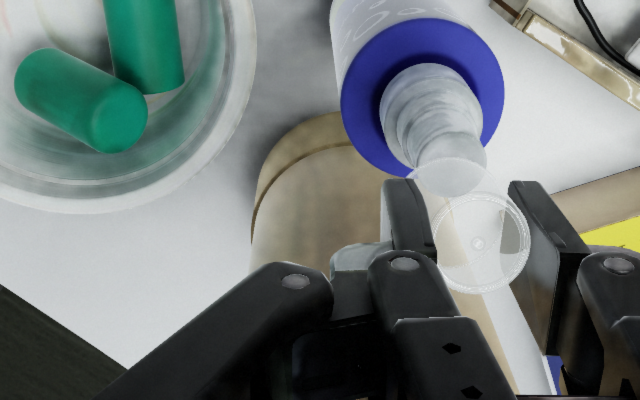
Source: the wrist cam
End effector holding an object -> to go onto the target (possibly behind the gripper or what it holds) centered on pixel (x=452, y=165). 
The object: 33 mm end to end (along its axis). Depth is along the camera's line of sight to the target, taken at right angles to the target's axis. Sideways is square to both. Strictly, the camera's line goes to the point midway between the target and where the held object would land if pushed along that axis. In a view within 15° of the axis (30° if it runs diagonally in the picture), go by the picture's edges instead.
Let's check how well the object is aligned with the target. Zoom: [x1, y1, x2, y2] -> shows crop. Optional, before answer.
[240, 50, 580, 390]
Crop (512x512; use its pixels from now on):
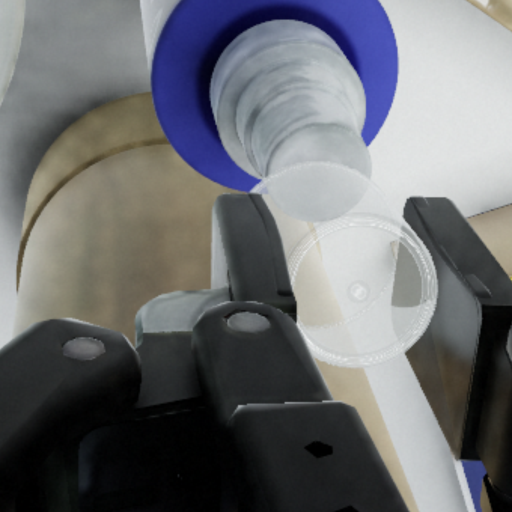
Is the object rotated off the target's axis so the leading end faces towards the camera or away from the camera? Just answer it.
Away
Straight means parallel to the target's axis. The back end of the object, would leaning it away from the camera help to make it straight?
Yes
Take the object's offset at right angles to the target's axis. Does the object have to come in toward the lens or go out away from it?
in
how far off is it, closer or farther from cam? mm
farther, 8 mm
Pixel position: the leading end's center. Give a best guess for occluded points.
(314, 246)
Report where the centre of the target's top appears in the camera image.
(319, 174)
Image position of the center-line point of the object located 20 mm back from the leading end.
(339, 272)
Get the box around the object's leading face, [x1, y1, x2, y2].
[228, 160, 400, 330]
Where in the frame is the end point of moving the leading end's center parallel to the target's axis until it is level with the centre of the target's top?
(306, 226)
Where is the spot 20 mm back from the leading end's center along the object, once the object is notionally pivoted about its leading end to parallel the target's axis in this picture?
(337, 306)
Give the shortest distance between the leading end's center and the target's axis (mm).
9
